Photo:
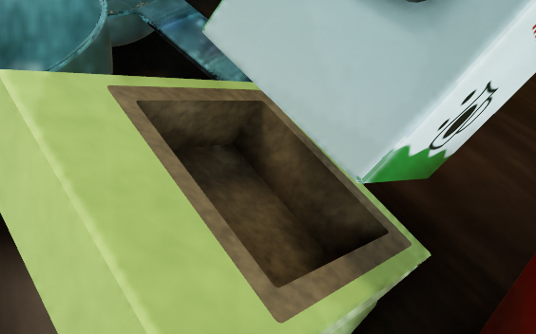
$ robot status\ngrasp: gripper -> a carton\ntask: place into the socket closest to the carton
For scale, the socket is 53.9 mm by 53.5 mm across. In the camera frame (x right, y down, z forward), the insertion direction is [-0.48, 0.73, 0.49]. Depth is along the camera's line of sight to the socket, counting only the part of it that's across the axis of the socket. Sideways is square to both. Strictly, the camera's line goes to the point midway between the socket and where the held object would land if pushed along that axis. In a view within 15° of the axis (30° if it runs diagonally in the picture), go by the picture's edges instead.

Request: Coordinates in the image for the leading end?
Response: [319, 110]
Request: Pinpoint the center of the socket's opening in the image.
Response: [268, 169]
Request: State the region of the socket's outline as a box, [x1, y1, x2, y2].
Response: [133, 99, 389, 289]
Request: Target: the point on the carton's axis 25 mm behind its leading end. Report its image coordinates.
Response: [389, 25]
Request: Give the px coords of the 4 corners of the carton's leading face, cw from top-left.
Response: [198, 30], [296, 66], [426, 180], [358, 186]
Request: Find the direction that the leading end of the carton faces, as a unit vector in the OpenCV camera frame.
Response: [-0.54, 0.75, 0.38]
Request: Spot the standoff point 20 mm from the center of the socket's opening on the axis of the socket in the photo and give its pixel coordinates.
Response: [316, 110]
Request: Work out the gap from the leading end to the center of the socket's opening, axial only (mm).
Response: 17.8 mm
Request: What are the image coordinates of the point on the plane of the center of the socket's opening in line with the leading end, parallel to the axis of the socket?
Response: [278, 160]
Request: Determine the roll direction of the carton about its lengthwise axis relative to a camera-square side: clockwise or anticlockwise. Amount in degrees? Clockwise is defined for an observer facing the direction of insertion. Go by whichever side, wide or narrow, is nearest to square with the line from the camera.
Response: Clockwise, 22°
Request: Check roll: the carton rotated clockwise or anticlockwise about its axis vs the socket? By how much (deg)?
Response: 0°
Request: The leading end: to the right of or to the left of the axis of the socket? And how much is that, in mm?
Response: Right, 0.6 mm
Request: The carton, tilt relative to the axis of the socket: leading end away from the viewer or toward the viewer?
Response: Toward
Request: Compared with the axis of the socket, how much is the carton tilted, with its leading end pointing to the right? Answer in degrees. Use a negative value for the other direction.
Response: -1
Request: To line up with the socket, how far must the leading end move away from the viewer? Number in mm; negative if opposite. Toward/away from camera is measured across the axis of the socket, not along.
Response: -7.6
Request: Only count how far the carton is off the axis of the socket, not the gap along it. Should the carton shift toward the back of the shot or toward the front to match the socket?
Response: Toward the front
